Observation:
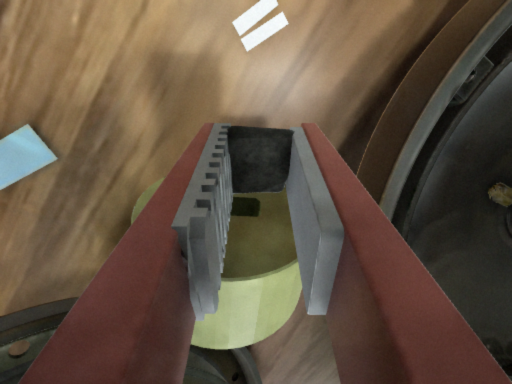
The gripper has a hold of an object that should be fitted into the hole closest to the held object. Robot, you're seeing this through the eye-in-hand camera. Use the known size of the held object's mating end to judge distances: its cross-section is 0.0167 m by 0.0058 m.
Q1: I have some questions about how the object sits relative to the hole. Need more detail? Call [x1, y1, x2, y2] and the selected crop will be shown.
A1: [140, 90, 380, 330]
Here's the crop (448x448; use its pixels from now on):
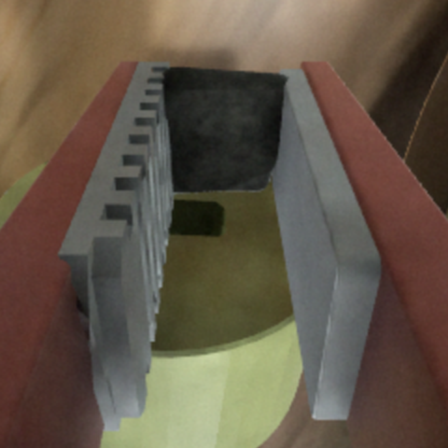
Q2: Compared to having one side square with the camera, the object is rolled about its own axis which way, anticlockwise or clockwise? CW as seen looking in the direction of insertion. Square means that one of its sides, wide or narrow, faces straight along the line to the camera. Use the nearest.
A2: Anticlockwise
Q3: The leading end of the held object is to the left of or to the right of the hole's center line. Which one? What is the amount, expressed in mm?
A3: 8.0 mm right
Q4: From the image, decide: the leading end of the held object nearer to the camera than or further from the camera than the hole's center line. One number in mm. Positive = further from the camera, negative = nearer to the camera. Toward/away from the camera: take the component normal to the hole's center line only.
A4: -6.8
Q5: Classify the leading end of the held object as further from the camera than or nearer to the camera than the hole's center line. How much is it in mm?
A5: 6.8 mm nearer
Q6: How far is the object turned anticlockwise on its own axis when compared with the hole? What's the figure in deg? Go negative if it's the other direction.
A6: -0.5
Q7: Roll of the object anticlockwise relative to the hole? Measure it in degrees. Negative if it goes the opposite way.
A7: -0.5
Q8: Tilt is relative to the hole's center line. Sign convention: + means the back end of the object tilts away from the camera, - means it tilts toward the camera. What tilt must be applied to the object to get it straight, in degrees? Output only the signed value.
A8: +17.6
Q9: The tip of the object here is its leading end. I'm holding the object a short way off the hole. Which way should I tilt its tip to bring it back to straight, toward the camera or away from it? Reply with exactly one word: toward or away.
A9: toward
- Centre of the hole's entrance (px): [166, 215]
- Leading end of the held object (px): [216, 185]
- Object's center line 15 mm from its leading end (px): [225, 114]
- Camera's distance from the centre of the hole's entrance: 9.1 cm
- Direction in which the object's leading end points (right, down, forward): [-0.08, 0.63, 0.78]
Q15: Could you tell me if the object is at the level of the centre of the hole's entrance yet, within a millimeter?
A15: No
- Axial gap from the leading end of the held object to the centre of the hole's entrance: 11.6 mm
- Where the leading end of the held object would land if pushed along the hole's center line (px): [210, 243]
